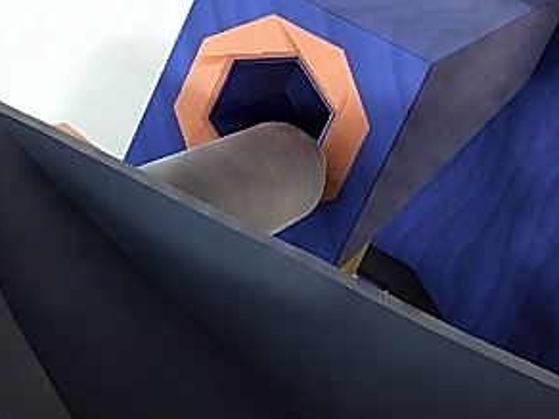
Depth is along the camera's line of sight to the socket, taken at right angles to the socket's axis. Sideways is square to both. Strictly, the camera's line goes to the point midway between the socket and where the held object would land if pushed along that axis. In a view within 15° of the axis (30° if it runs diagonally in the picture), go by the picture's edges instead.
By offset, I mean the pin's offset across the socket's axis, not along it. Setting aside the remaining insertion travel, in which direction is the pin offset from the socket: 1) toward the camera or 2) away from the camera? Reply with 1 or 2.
1
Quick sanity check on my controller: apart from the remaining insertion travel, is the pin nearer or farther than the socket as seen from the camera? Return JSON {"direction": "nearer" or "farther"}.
{"direction": "nearer"}
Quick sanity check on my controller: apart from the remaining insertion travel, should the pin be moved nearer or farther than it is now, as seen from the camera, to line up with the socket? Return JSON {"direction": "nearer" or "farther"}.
{"direction": "farther"}
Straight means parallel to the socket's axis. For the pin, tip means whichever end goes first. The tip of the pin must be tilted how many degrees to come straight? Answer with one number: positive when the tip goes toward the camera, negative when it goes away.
-5°
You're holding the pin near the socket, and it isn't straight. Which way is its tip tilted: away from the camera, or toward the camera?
toward
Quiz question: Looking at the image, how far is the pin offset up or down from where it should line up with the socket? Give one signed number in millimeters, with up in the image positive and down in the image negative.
-5.6 mm
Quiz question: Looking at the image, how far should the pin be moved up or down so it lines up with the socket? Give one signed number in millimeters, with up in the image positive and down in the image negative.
+5.6 mm
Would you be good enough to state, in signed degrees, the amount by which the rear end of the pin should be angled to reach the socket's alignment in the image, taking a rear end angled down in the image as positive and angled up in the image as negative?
+2°
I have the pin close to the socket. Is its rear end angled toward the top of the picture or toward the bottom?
Top
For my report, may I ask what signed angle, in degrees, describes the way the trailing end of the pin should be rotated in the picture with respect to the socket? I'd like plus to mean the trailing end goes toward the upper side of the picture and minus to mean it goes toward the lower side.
-2°
